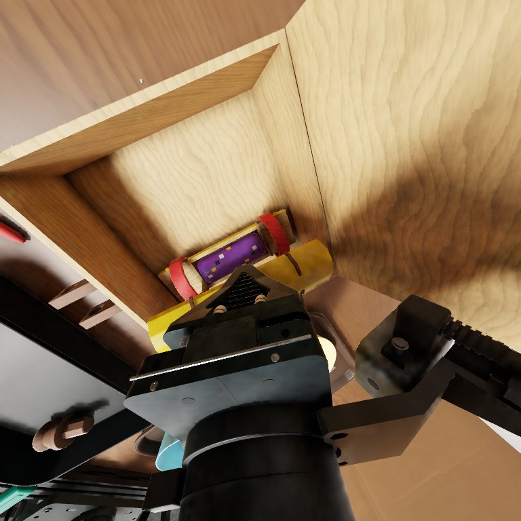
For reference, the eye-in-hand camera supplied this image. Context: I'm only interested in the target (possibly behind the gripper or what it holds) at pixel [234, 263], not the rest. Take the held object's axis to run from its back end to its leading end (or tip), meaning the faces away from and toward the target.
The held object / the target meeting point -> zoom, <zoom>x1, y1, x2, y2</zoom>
<zoom>100, 170, 400, 470</zoom>
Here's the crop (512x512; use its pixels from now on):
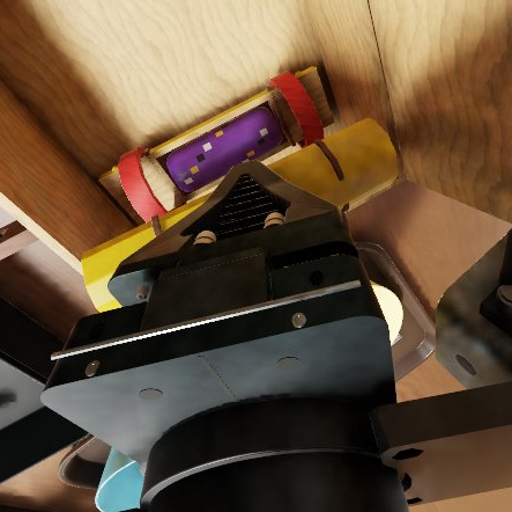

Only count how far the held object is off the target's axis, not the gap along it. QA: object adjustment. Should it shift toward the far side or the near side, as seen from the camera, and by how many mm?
Near side, 12 mm

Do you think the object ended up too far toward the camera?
No

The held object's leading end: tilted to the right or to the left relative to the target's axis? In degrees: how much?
left, 6 deg

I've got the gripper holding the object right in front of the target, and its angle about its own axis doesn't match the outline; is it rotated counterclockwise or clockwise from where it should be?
It's rotated 7° clockwise from where it should be.

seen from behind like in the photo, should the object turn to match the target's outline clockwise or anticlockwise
anticlockwise

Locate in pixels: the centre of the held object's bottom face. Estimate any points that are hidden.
(253, 209)

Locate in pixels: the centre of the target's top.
(229, 158)

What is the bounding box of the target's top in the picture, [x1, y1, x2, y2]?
[181, 130, 276, 187]

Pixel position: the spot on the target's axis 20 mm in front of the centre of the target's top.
(235, 174)

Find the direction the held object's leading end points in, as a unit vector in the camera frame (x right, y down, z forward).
[-0.39, -0.40, 0.83]

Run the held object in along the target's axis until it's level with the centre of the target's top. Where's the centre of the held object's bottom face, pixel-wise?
(238, 172)
